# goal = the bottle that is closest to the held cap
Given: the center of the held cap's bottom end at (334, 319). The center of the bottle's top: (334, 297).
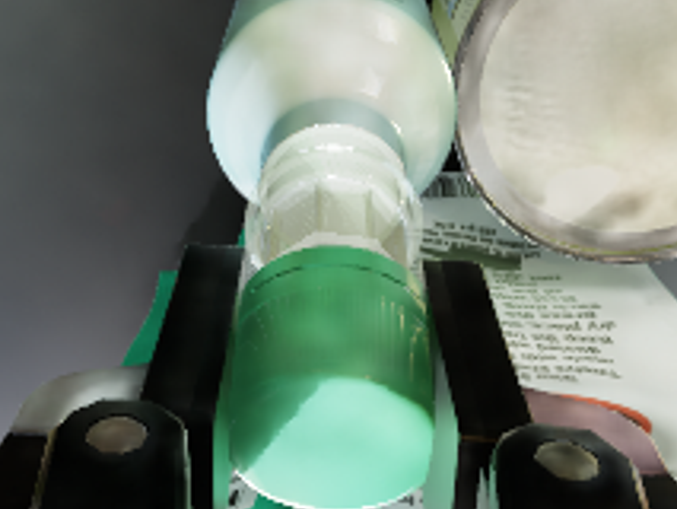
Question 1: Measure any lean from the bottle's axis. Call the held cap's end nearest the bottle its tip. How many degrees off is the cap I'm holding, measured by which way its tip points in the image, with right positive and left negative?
2°
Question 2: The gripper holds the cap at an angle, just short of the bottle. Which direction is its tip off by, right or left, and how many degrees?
Right, 2 degrees
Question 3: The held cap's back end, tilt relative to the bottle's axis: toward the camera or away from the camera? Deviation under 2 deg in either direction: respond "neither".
Away
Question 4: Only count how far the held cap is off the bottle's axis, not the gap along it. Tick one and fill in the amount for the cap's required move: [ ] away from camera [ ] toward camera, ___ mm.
Away from camera, 1.6 mm
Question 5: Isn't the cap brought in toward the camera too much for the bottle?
Yes
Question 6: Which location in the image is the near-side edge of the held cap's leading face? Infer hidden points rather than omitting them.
(332, 243)
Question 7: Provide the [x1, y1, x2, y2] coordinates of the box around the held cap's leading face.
[236, 244, 434, 385]
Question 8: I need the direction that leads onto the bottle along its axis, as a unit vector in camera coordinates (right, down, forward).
[0.05, -0.41, 0.91]
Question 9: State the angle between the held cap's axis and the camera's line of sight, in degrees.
45
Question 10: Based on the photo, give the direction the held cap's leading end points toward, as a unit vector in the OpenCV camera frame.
[0.07, -0.60, 0.80]
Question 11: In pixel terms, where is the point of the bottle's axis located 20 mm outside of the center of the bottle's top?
(336, 389)
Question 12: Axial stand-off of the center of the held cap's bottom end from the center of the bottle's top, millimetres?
7.7 mm
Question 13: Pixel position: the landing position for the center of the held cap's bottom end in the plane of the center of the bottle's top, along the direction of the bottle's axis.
(334, 287)
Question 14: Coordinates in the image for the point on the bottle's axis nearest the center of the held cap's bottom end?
(335, 330)
